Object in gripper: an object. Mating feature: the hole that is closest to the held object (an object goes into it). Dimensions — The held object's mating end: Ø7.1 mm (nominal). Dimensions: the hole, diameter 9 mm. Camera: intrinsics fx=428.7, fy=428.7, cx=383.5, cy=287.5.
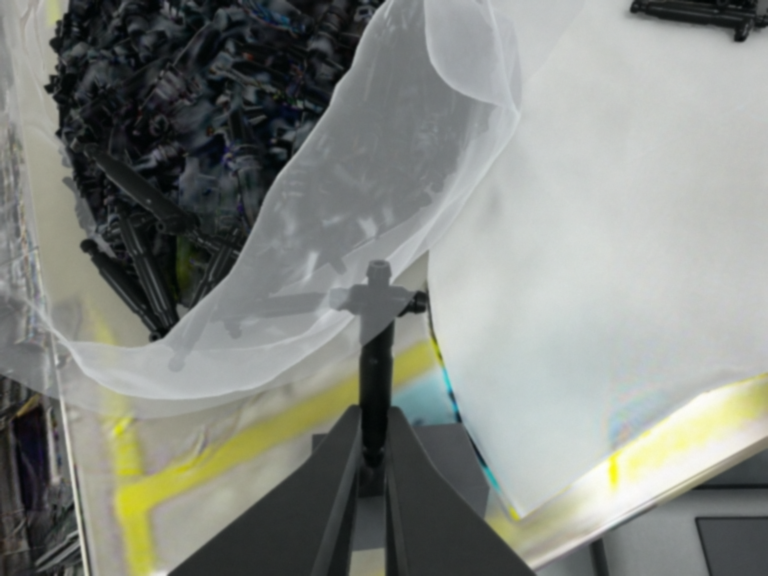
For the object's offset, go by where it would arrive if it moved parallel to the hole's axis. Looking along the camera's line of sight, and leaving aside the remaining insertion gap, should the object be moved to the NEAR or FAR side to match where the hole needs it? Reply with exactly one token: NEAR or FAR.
NEAR
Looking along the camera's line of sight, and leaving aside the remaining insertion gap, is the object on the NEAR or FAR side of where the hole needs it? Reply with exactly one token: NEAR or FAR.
FAR
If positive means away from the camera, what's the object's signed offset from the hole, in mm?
+2 mm
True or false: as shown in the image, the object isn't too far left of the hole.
True
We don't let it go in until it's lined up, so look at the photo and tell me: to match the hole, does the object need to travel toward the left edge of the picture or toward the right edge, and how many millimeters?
Toward the left edge, 5 mm
